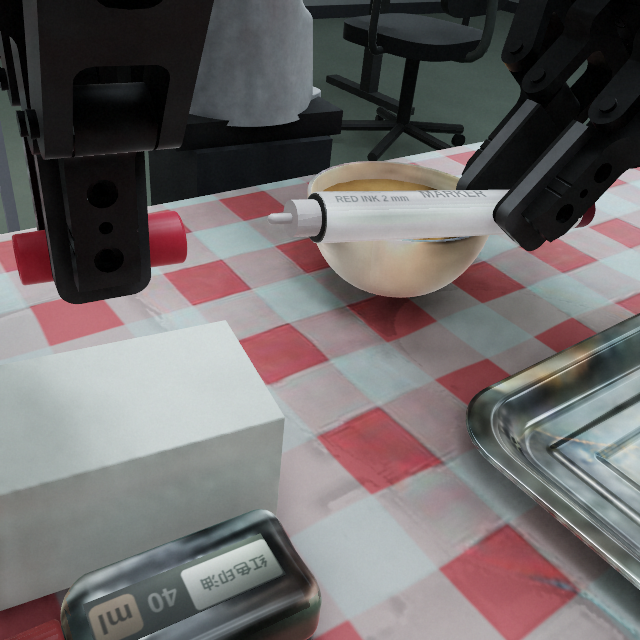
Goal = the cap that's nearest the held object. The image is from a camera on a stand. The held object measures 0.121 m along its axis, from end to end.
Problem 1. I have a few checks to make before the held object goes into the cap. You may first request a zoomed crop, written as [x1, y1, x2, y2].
[130, 50, 410, 330]
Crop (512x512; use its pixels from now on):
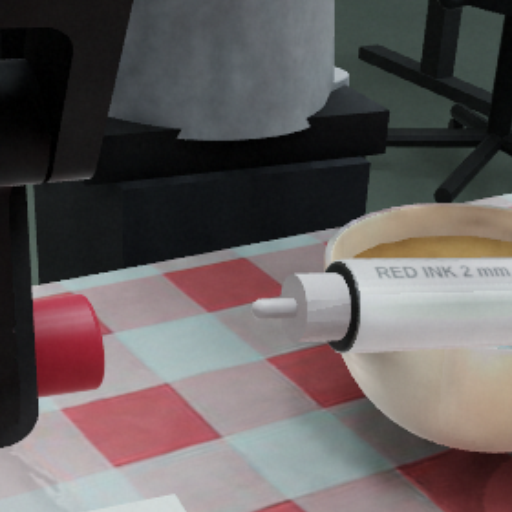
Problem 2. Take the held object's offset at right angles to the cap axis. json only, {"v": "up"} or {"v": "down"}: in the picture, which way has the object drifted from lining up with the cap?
{"v": "up"}
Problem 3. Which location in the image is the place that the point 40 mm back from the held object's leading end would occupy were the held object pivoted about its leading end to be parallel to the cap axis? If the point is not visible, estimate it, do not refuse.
x=472, y=278
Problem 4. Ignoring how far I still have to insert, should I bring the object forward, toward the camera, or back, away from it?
I should bring it back.
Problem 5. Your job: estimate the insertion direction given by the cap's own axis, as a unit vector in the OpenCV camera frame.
[-0.88, 0.19, -0.43]
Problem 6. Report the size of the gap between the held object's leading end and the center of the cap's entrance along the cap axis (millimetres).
24 mm
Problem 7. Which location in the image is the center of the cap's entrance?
x=90, y=341
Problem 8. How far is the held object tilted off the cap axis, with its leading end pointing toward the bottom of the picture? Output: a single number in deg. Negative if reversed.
-6
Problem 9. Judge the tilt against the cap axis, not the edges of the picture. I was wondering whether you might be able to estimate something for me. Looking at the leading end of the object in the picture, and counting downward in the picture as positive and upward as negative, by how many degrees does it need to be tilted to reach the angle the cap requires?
+6°
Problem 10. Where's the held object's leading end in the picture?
x=251, y=309
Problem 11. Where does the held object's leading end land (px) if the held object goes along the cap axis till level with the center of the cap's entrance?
x=95, y=331
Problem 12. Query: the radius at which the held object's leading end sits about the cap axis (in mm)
4 mm
